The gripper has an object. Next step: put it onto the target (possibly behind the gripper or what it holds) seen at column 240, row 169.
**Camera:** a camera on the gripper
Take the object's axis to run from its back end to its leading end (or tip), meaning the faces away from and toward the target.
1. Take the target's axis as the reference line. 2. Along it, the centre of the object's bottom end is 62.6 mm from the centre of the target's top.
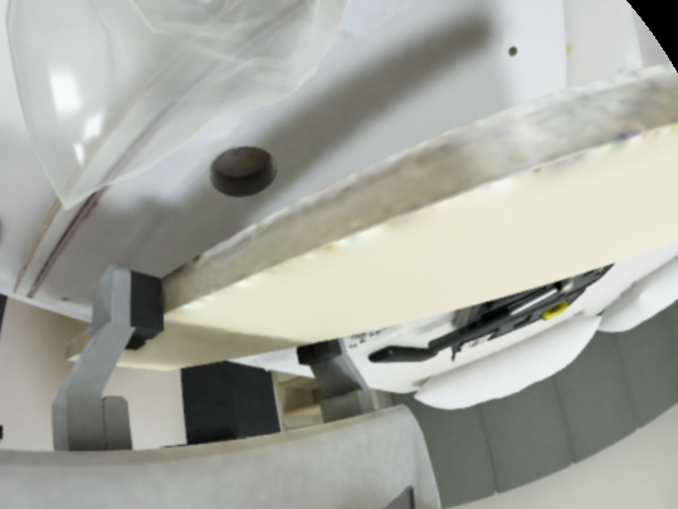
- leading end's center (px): (301,285)
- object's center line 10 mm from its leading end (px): (304,315)
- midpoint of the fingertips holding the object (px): (242,304)
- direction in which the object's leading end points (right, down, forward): [-0.06, -0.95, 0.30]
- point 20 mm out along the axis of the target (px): (244,200)
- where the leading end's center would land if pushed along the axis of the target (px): (271,163)
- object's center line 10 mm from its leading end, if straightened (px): (307,313)

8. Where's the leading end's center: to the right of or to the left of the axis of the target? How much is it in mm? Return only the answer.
14.1 mm right

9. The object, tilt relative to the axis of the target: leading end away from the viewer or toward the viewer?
toward

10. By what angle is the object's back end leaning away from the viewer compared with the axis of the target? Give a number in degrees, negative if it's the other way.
8.3

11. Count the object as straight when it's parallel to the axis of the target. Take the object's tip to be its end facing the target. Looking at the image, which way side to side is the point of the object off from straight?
Right

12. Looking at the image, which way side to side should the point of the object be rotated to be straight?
Left
